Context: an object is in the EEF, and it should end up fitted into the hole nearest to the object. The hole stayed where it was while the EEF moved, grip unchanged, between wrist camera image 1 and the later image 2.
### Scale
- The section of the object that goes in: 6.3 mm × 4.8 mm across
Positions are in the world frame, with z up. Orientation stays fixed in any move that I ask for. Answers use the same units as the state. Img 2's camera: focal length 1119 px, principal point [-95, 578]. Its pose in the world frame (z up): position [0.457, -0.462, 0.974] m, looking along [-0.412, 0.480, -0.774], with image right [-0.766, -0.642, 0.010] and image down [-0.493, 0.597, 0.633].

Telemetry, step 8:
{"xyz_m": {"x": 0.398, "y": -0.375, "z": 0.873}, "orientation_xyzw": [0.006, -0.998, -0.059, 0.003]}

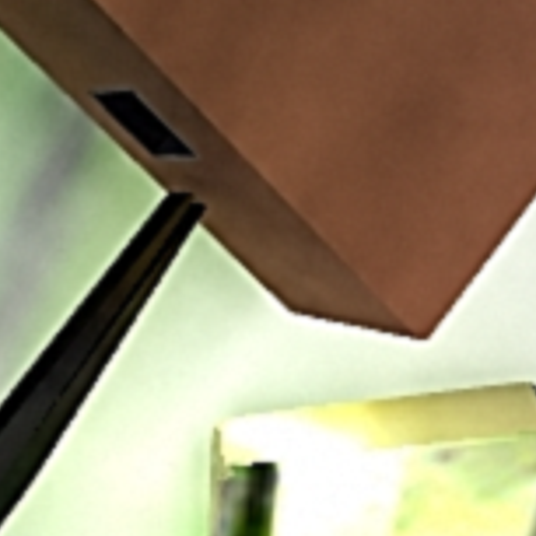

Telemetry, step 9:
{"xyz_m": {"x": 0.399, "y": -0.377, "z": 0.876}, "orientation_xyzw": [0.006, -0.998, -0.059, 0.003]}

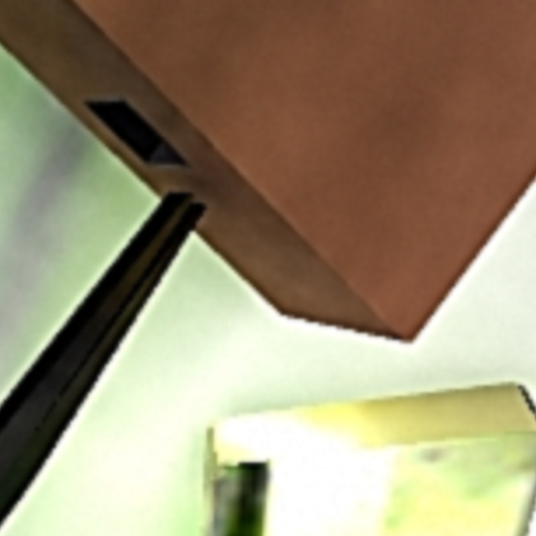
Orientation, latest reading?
[0.006, -0.998, -0.059, 0.003]

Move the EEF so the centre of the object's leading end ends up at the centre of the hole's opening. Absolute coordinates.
{"x": 0.409, "y": -0.378, "z": 0.874}

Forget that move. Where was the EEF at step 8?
{"x": 0.398, "y": -0.375, "z": 0.873}
